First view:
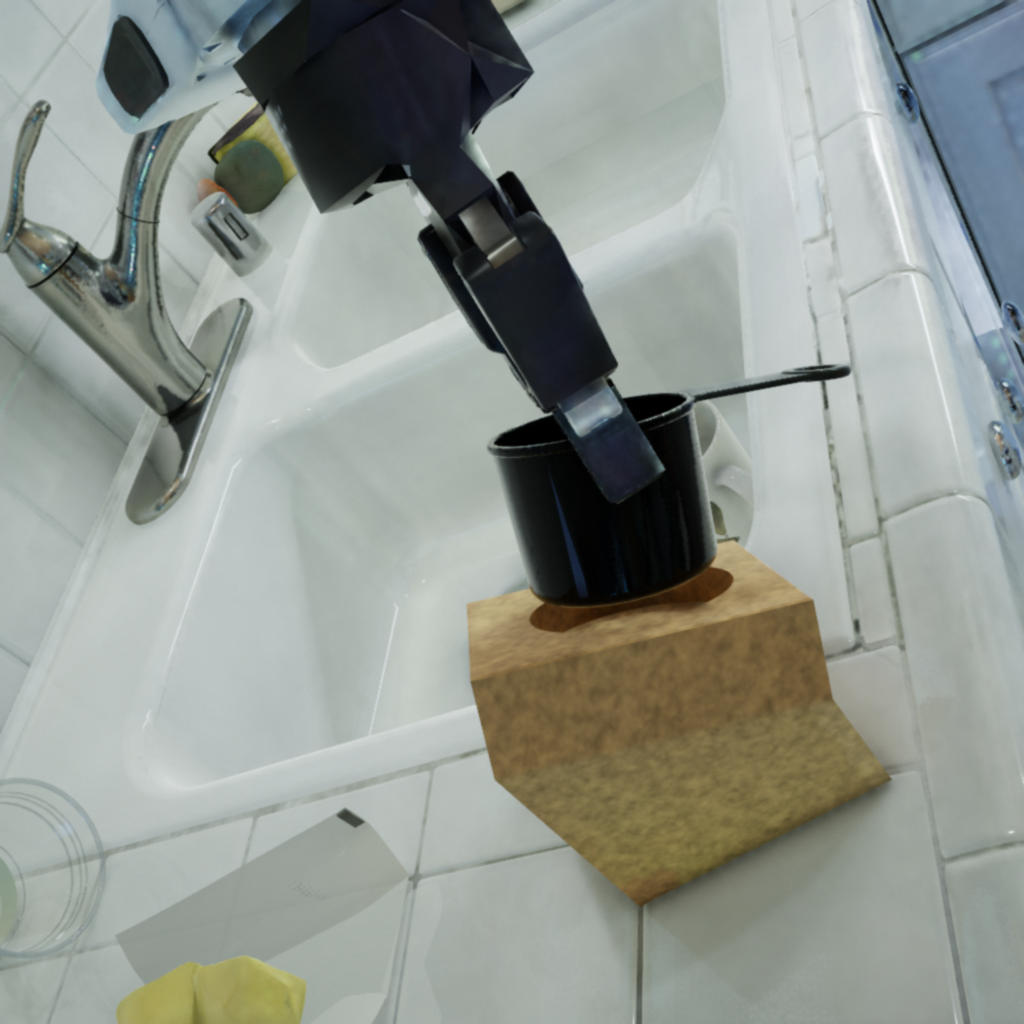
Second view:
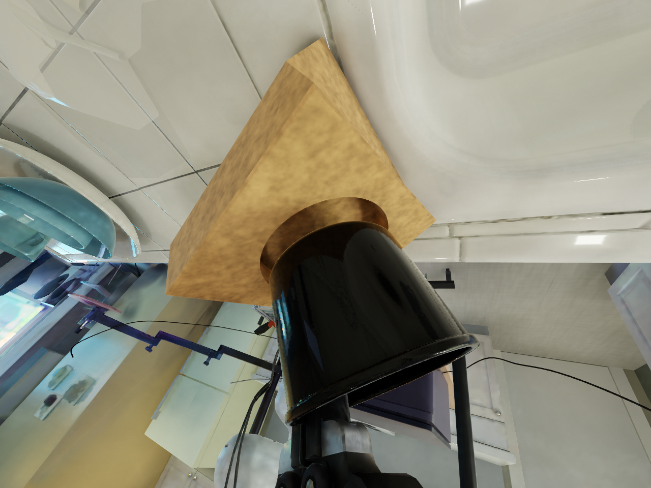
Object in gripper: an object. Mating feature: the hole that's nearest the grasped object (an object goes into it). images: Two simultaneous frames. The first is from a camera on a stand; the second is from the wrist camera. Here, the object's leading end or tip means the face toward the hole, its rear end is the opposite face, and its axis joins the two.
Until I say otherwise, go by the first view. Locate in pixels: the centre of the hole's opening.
(630, 597)

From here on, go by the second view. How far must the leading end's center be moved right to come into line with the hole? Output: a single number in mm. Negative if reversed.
0.6

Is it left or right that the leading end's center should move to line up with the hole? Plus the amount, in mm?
0.6 mm right

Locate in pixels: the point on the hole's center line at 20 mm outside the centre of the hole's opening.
(342, 281)

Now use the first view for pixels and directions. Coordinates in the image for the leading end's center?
(625, 577)

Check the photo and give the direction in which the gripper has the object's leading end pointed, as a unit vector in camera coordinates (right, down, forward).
[0.23, 0.95, 0.21]

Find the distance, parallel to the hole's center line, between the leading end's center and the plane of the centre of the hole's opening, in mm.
8.0 mm

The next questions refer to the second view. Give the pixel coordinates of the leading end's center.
(332, 264)

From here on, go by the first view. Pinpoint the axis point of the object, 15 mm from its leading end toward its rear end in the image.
(616, 539)

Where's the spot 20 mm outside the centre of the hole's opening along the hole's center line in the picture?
(618, 545)

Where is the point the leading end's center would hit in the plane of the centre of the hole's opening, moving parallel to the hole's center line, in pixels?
(629, 597)

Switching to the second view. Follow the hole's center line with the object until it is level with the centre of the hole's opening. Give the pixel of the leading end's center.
(327, 254)

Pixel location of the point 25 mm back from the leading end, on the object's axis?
(349, 305)

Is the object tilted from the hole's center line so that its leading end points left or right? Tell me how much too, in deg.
3° right

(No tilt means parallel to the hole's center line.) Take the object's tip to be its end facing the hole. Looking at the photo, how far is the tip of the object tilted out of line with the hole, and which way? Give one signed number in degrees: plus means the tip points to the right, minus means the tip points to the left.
3°

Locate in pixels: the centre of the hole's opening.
(328, 253)
